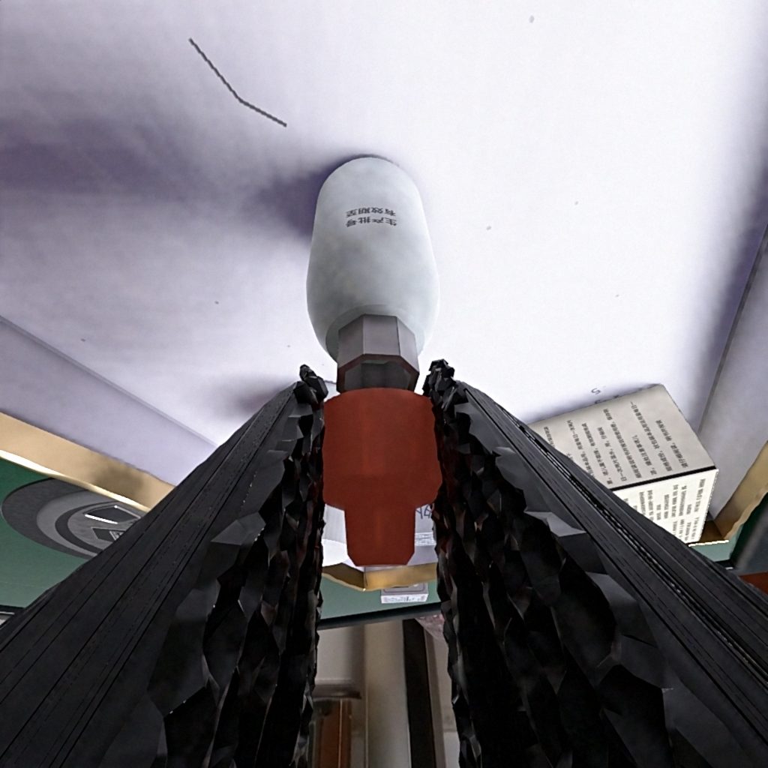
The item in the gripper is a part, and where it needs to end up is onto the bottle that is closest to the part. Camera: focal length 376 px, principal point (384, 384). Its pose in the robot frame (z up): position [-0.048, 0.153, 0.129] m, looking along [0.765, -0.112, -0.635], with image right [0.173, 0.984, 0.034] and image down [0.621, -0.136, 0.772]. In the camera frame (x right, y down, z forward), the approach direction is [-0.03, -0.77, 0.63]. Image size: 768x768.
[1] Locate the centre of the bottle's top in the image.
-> (377, 382)

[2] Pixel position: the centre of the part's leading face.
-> (378, 415)

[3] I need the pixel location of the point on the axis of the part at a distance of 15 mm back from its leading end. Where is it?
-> (380, 516)

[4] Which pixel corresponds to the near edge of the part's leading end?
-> (377, 387)

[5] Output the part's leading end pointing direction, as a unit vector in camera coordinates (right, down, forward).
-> [-0.03, -0.88, 0.47]

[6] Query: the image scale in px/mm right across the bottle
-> 6.0

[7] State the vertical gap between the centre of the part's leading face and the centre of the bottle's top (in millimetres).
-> 6.5 mm

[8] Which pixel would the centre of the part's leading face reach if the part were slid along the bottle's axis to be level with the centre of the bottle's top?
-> (377, 383)

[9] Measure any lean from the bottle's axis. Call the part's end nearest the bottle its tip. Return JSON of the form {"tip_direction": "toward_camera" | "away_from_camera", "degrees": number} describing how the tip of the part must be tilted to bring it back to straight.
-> {"tip_direction": "away_from_camera", "degrees": 11}

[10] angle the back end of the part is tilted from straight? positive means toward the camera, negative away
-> -11°

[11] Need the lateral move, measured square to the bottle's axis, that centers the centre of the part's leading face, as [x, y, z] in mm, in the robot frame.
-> [-0.2, 0.0, 0.0]

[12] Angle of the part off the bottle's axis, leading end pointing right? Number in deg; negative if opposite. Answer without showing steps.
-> 1

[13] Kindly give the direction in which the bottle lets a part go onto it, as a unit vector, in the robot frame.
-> [0.00, 0.00, -1.00]

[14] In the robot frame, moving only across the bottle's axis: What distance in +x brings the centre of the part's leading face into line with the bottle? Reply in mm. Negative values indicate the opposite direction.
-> -0.2

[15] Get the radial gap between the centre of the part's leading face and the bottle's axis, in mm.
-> 0.2 mm
